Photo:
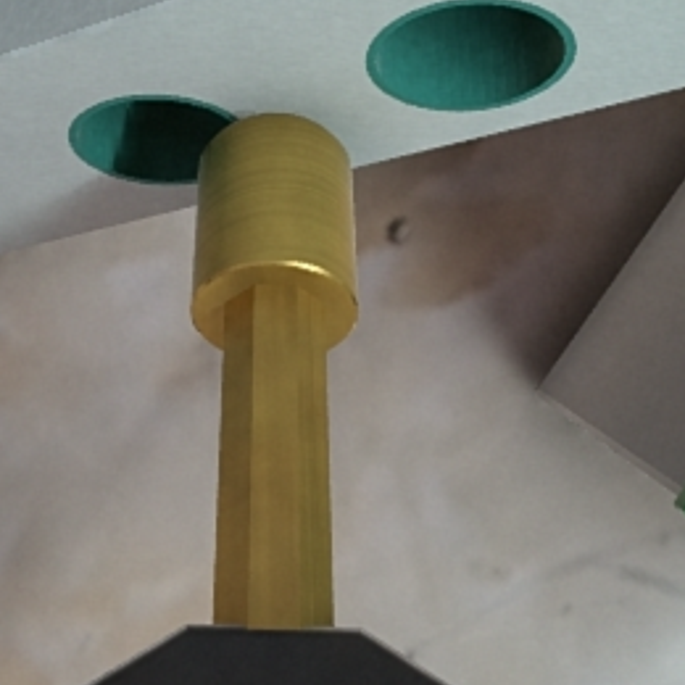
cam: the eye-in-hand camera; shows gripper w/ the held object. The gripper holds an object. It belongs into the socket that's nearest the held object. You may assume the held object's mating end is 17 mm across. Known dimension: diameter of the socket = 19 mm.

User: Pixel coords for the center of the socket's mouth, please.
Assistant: x=161, y=142
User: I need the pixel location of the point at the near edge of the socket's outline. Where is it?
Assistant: x=159, y=99
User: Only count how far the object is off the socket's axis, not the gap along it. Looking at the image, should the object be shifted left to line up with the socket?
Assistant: Yes
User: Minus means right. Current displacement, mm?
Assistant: -13.0 mm
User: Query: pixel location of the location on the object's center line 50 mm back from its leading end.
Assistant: x=272, y=579
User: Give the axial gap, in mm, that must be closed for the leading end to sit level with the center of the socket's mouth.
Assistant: 2.0 mm
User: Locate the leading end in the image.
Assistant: x=275, y=158
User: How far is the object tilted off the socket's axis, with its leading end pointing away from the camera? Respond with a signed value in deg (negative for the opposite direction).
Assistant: 15
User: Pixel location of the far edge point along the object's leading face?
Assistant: x=271, y=206
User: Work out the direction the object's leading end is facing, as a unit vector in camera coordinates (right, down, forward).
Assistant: [0.01, -0.72, 0.70]
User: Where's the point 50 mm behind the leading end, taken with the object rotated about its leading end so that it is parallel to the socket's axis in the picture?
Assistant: x=271, y=625
